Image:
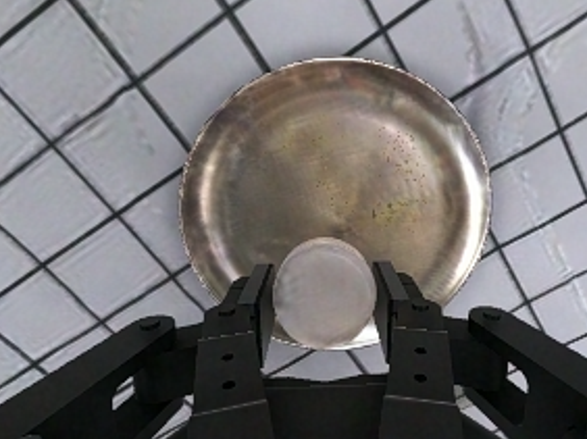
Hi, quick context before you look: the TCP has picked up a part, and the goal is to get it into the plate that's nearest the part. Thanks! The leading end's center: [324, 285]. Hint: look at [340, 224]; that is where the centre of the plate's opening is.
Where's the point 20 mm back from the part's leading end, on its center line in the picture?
[324, 299]
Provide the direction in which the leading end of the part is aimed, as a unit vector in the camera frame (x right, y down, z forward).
[-0.05, -0.10, 0.99]
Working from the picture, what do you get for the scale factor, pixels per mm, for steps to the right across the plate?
2.2
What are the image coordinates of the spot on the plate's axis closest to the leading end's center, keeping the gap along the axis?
[342, 247]
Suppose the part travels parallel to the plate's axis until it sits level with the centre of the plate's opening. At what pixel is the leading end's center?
[324, 257]
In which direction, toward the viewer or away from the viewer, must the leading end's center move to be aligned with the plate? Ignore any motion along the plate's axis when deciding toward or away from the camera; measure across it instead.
Toward
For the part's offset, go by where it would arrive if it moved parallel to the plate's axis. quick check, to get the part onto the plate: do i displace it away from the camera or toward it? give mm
toward the camera, 16 mm
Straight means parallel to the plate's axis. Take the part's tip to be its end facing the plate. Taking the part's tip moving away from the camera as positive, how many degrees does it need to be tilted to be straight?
-16°
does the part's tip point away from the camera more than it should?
yes
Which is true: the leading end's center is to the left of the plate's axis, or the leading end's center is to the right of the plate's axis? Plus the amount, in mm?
Left, 8 mm
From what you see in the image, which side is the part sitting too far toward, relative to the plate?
The left
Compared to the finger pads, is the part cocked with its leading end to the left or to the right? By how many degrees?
0°
